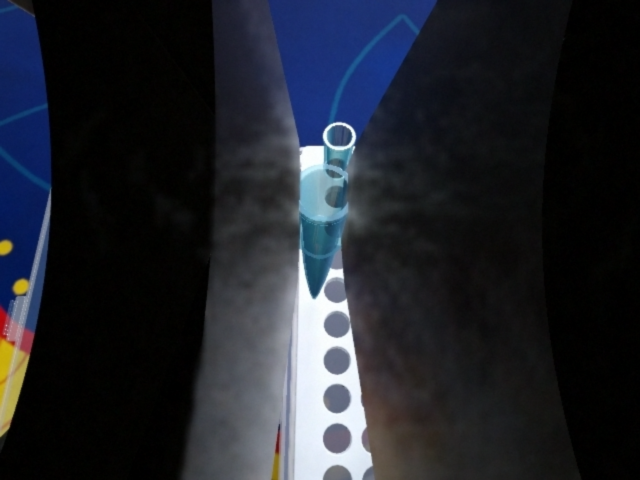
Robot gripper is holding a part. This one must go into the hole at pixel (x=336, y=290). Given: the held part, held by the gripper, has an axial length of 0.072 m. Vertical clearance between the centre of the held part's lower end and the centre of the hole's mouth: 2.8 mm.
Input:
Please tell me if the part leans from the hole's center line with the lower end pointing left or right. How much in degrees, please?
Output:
1.1 degrees left
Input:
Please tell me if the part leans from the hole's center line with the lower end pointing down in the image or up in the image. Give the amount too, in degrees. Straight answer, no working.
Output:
0.1 degrees down
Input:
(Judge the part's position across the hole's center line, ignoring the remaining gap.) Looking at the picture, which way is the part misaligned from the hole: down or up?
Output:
Down
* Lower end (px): x=314, y=297
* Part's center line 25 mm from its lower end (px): x=316, y=274
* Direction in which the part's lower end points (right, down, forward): [-0.03, 0.34, 0.94]
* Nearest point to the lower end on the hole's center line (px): x=337, y=287
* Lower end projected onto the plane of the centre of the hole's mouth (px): x=314, y=299
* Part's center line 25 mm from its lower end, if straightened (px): x=314, y=274
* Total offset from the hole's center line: 0.7 cm
